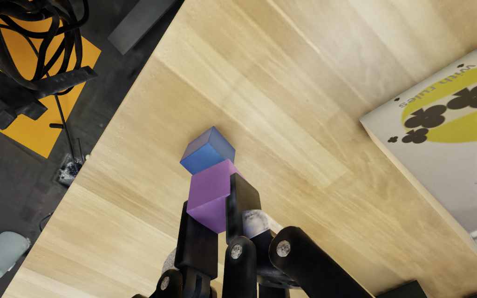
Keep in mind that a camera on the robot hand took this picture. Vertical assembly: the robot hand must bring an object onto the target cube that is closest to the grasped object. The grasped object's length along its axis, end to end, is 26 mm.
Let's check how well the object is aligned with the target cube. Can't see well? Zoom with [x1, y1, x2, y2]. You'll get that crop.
[140, 100, 290, 250]
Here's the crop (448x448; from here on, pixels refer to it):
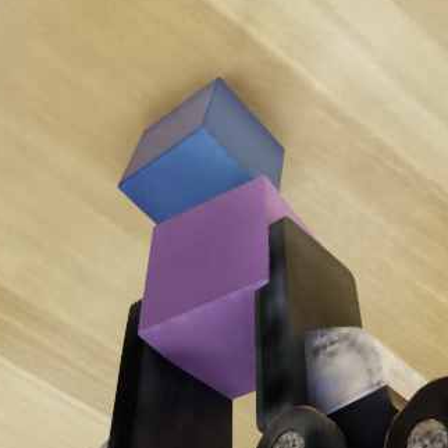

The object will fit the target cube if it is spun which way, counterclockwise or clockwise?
counterclockwise

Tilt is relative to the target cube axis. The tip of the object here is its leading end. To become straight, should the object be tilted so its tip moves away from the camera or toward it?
It should be tilted so its tip moves away from the camera.

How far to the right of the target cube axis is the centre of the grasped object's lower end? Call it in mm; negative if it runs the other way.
+11.1

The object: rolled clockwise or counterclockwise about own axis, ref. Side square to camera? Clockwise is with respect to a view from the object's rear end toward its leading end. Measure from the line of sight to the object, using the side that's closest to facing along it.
counterclockwise

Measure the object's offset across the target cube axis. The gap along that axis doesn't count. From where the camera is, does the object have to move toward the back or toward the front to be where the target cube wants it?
back

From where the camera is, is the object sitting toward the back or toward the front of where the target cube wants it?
front

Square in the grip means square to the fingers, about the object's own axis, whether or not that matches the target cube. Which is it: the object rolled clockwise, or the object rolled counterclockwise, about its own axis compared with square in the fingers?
clockwise

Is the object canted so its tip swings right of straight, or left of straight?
Left

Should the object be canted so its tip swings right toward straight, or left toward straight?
Right

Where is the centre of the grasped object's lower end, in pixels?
[242, 239]

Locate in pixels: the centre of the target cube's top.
[197, 198]

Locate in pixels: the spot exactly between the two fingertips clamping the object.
[243, 287]

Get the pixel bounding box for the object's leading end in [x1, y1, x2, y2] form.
[151, 172, 329, 297]

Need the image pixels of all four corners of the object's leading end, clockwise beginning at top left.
[151, 225], [264, 172], [329, 252], [224, 297]

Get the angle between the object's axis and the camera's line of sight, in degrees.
46°

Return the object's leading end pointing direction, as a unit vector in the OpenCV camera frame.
[-0.05, -0.63, 0.78]

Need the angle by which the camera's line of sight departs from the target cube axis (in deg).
36°

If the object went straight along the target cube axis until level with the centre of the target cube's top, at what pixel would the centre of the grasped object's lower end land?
[250, 195]
